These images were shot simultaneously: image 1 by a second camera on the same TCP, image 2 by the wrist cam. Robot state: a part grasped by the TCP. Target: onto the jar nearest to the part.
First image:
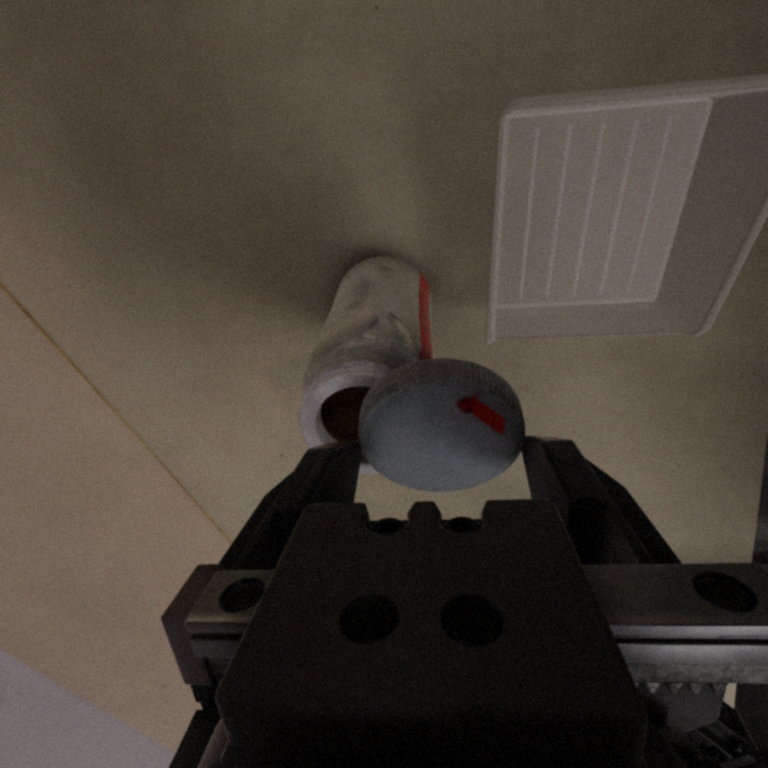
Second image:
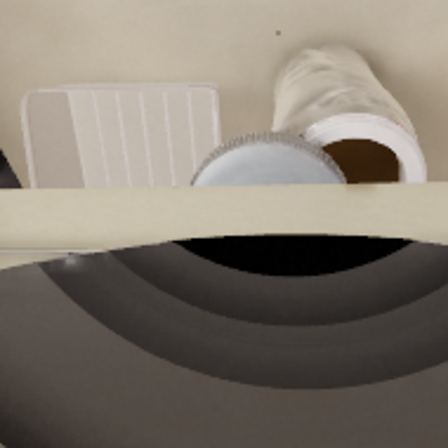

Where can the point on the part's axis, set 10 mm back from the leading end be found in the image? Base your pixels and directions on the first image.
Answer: (440, 445)
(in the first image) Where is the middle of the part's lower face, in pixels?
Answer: (439, 421)
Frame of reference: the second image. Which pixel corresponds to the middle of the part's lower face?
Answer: (268, 208)
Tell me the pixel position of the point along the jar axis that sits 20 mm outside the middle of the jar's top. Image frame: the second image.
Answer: (362, 224)
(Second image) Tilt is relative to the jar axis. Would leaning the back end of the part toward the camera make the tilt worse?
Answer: Yes
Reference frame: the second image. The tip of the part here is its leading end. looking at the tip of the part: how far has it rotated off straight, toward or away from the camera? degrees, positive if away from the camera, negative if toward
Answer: +5°
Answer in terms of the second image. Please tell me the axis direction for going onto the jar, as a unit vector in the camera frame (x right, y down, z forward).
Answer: [0.10, -0.38, 0.92]
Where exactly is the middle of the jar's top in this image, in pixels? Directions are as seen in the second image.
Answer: (351, 188)
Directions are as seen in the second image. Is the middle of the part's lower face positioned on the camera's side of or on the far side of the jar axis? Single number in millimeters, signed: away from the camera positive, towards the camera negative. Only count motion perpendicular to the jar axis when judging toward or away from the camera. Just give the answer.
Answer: +2.6
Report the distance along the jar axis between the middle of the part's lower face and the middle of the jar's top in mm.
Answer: 3.5 mm
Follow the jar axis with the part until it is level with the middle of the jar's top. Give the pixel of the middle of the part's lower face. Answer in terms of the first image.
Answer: (438, 415)
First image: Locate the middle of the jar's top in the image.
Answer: (362, 429)
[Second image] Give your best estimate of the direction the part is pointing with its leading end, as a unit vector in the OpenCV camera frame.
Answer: [0.10, -0.29, 0.95]
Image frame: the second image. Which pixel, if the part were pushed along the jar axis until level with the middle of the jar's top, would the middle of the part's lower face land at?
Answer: (268, 202)
